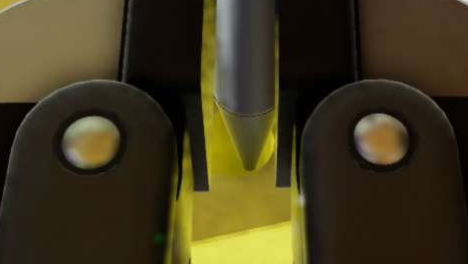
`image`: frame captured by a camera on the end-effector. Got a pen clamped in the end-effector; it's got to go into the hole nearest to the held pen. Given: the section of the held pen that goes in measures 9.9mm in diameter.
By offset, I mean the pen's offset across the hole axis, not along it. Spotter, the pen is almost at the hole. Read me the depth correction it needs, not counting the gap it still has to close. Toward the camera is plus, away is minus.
-6.1 mm
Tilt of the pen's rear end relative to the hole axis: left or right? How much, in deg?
0.6 degrees left
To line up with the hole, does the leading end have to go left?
Yes
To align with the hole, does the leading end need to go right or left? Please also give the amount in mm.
2.5 mm left
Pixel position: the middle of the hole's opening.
(233, 142)
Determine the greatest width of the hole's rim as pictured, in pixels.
82
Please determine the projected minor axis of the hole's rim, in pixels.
67
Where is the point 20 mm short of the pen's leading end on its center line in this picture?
(249, 82)
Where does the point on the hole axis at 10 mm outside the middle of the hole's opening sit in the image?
(233, 103)
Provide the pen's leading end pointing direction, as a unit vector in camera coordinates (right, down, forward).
[-0.07, 0.68, 0.73]
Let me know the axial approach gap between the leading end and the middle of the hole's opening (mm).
3.3
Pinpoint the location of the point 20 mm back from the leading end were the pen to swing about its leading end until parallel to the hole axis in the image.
(250, 81)
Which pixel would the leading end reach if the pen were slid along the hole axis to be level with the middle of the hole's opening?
(249, 176)
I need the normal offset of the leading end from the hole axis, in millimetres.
6.6
